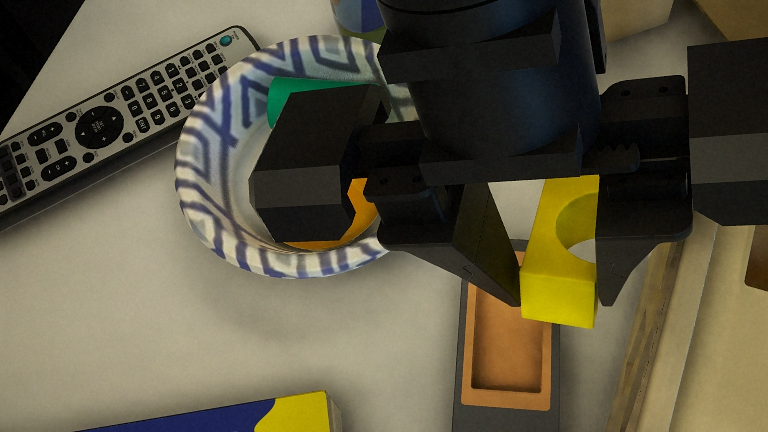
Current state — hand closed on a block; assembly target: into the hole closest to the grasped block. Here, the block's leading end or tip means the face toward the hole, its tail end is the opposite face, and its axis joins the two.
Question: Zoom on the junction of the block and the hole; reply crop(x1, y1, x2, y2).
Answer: crop(380, 102, 710, 432)
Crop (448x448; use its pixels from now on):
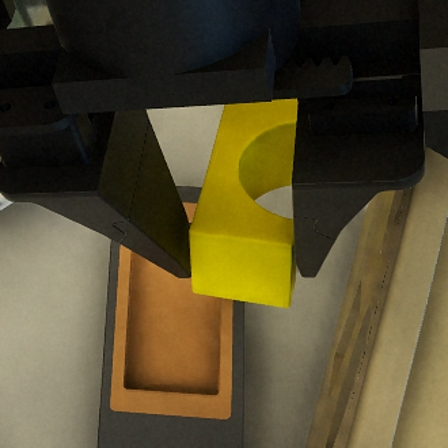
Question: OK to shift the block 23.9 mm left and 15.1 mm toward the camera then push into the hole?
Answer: No. Tilt the block's tail end 7 degrees right and 16 degrees toward the camera, pivoting on its leading end. Turn it 11 degrees counterclockwise, as seen from its tail end. Then make that move, and guide it straight in.
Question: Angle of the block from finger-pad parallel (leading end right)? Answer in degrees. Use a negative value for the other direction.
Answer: -7
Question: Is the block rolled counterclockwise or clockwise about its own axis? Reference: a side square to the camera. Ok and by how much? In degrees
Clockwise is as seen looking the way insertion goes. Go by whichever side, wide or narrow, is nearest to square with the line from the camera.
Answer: 12 degrees clockwise
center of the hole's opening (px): [174, 304]
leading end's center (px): [258, 226]
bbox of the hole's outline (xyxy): [122, 219, 222, 395]
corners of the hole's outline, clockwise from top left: [132, 219], [222, 224], [219, 395], [122, 388]
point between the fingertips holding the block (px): [242, 268]
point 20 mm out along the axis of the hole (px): [175, 285]
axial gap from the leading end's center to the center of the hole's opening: 44.4 mm
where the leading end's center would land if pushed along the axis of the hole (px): [247, 274]
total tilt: 18 degrees
